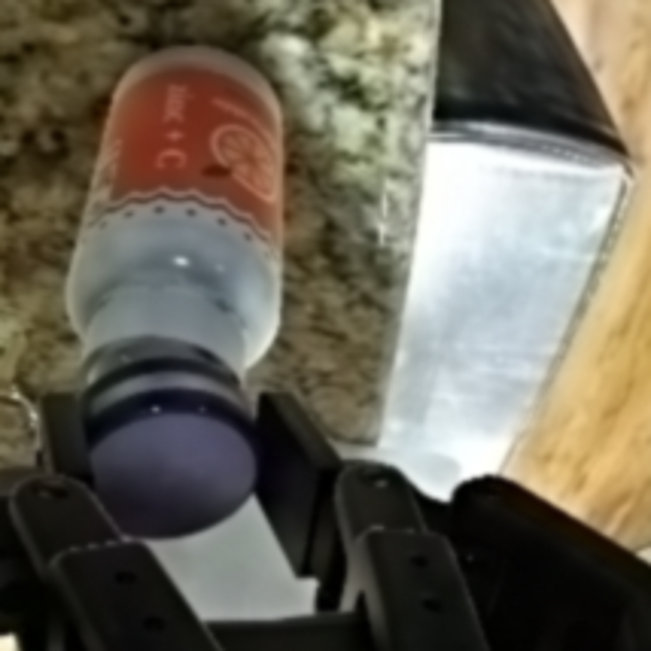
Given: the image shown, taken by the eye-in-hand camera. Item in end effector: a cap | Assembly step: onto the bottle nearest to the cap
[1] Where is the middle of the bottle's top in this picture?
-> [159, 391]

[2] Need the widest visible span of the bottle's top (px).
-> 168 px

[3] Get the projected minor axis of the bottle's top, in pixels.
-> 102 px

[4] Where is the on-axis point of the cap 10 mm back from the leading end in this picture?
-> [164, 463]

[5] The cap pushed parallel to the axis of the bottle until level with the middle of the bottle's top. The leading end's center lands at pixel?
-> [163, 397]

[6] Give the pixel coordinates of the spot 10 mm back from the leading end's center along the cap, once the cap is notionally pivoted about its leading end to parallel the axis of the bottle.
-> [152, 469]

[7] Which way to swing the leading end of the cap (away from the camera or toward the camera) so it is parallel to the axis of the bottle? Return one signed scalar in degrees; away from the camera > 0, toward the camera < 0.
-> -13

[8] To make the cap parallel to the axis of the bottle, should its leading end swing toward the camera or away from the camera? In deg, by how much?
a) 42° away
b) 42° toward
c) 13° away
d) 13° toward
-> d

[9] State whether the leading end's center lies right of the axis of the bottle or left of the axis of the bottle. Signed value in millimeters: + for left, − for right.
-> -1

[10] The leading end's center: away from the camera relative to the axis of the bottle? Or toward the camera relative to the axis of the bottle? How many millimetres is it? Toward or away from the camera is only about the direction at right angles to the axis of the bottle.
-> away, 2 mm

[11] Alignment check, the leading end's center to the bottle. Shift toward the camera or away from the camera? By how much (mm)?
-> toward, 2 mm

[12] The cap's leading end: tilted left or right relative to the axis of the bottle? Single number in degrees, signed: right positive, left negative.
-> -13

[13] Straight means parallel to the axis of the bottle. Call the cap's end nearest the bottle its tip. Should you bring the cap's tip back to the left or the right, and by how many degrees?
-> The right, 13°
